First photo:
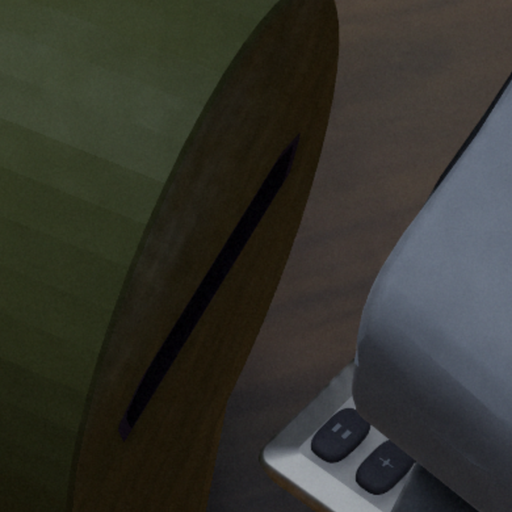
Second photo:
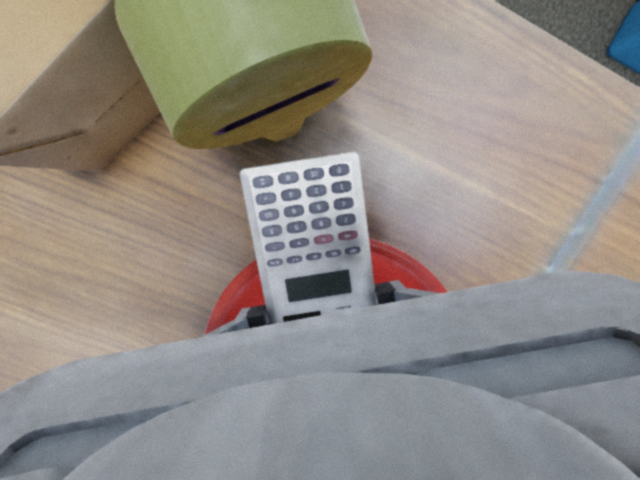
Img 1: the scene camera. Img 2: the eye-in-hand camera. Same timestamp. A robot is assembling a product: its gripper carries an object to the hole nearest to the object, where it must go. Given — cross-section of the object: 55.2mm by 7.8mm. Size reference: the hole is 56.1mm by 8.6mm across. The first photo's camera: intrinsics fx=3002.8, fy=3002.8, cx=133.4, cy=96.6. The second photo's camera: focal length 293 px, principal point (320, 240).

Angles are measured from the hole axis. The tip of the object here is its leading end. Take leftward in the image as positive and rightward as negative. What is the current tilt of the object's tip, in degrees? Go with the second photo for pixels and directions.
-14.2°
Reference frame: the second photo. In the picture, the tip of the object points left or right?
right
